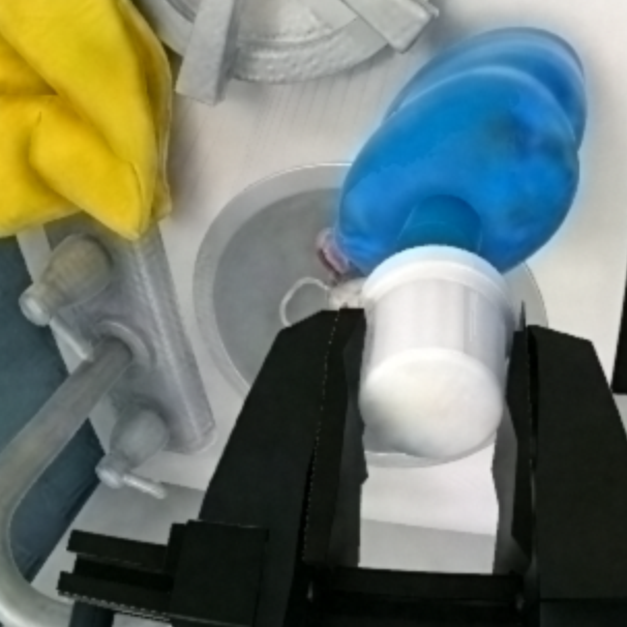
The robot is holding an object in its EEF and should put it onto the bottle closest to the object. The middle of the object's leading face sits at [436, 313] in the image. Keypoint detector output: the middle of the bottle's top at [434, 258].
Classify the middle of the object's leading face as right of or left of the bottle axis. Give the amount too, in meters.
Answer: right, 0.003 m

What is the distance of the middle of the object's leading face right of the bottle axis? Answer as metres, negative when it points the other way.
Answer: 0.003

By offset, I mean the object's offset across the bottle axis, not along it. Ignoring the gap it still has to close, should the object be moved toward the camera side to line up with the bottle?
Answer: No

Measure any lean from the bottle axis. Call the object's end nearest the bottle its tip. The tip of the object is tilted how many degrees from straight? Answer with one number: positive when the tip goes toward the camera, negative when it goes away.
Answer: -2°

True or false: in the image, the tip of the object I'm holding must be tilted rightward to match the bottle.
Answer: True

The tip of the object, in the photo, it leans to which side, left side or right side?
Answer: left
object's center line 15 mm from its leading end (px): [433, 371]
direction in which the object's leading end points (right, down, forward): [0.11, -0.55, 0.83]
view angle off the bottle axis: 31 deg
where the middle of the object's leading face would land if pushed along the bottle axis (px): [453, 256]
